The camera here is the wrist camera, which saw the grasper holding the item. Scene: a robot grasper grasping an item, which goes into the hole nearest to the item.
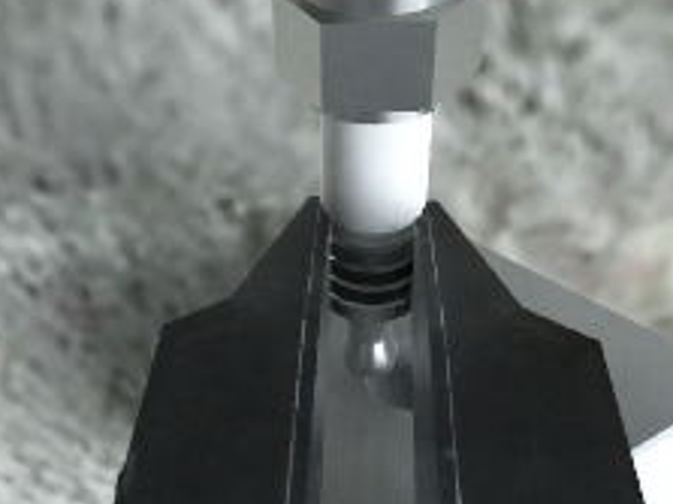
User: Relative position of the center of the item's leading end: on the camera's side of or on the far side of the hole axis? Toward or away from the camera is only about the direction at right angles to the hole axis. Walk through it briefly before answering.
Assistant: Leading end at (368, 361), hole at (429, 370)
Gap along the axis ≈ 4.4 mm
Pushed straight in, it lands at (372, 391)
Its miss has a component of 15.8 px towards the camera
Scale that way ≈ 5.33 px/mm
Offset = 15.8 / 5.33 = 3.0 mm
=> camera's side
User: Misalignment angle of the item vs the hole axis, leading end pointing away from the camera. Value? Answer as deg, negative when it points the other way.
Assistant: 5
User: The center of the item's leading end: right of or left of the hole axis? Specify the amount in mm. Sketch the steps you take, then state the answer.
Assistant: Leading end at (368, 361), hole at (429, 370)
Gap along the axis ≈ 4.4 mm
Pushed straight in, it lands at (372, 391)
Its miss has a component of 58.7 px left
Scale that way ≈ 8.8 px/mm
Offset = 58.7 / 8.8 = 6.7 mm
=> left, 6.7 mm
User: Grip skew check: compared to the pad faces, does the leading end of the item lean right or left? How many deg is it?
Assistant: right, 1°
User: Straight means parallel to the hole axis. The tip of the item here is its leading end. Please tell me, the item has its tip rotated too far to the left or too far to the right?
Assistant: Too far to the left.
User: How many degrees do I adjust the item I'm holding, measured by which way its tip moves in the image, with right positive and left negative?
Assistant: 7°
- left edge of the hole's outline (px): (364, 376)
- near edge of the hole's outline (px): (435, 411)
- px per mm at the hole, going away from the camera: 5.3
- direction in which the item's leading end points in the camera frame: [0.10, 0.77, 0.63]
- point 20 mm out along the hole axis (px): (415, 221)
